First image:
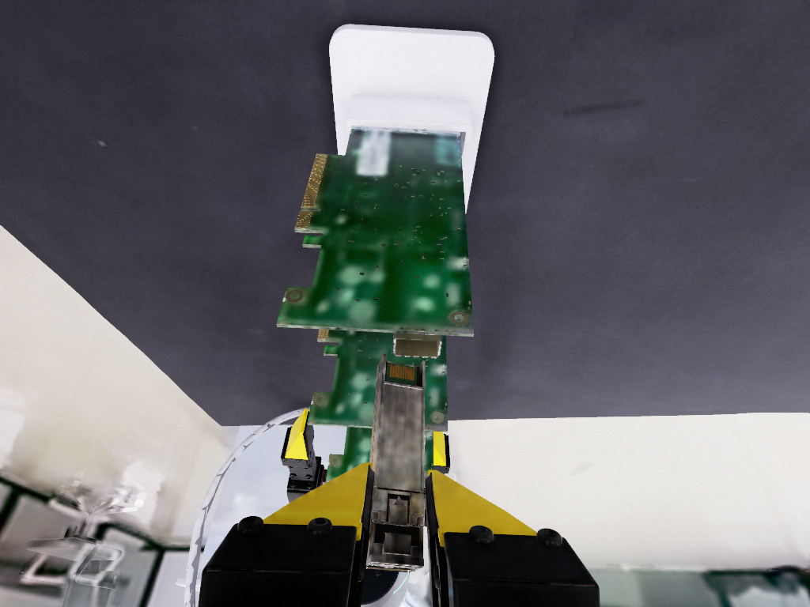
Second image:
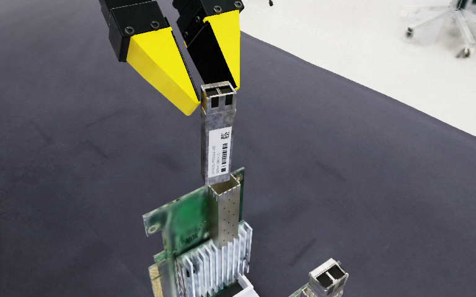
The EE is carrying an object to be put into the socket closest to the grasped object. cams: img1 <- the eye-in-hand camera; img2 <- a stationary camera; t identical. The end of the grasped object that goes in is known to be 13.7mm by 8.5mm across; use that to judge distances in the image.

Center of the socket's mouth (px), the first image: (417,348)
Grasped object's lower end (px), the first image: (401,361)
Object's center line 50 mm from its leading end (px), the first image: (392,537)
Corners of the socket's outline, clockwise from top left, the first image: (395,338), (439,340), (437,357), (395,355)
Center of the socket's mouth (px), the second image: (224,184)
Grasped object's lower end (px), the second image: (215,177)
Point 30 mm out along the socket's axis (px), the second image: (224,142)
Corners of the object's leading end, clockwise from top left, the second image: (200,175), (224,169), (230,180), (205,186)
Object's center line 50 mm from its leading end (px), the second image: (218,102)
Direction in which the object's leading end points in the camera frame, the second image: [-0.07, 0.72, 0.69]
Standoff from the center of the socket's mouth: 6.3 mm
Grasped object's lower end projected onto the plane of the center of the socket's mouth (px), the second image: (215,186)
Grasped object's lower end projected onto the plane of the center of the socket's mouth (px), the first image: (402,344)
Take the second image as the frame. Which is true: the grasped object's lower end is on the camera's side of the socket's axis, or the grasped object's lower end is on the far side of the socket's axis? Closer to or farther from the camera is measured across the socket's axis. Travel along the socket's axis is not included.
Camera's side
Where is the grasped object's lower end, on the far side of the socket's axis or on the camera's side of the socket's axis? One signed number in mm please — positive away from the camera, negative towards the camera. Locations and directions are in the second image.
-1.5
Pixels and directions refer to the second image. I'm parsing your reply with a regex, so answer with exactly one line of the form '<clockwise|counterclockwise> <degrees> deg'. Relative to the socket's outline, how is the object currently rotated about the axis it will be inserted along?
clockwise 15 deg
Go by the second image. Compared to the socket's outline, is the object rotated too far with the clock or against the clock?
with
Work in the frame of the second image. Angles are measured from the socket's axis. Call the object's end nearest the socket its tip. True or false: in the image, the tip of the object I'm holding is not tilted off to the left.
False
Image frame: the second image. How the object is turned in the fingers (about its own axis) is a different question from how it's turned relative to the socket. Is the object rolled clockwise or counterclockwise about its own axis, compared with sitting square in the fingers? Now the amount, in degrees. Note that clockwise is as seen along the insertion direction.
Clockwise, 14°
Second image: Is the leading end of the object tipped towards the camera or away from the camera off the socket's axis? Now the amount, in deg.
Away, 3°
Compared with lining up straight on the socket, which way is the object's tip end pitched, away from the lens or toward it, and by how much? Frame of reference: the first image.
Toward the lens, 3°
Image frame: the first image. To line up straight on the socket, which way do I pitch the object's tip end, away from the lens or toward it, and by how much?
Away from the lens, 3°
